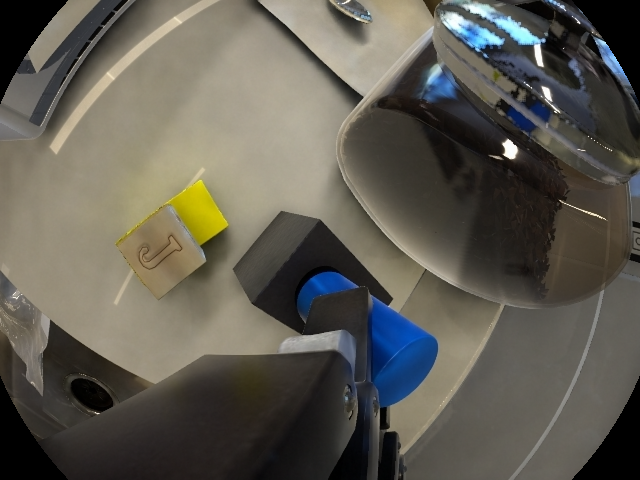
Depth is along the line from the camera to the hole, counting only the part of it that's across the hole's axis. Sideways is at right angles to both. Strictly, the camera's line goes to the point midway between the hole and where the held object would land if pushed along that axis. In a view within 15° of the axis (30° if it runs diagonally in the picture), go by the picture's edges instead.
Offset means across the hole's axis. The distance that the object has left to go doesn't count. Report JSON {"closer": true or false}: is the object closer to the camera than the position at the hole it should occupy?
{"closer": true}
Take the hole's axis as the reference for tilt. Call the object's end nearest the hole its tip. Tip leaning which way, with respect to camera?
Away from the camera.
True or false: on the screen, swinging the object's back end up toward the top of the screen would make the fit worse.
False
